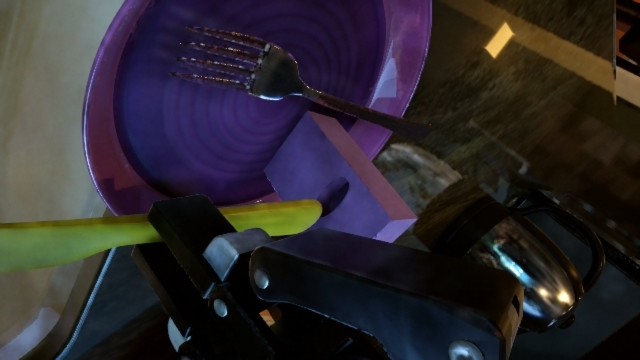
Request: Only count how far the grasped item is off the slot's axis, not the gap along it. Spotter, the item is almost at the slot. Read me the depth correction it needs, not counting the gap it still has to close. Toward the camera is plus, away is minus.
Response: +1.7 mm
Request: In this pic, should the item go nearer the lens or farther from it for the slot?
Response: Nearer
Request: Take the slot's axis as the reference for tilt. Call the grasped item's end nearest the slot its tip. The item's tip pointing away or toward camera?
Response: toward
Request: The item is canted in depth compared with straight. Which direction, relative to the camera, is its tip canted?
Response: Toward the camera
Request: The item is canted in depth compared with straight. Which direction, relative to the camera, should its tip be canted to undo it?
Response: Away from the camera
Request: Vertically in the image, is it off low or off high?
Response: Low
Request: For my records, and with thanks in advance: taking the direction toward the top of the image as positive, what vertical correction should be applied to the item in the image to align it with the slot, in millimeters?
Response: +9.6 mm
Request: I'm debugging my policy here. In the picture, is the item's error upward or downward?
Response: Downward
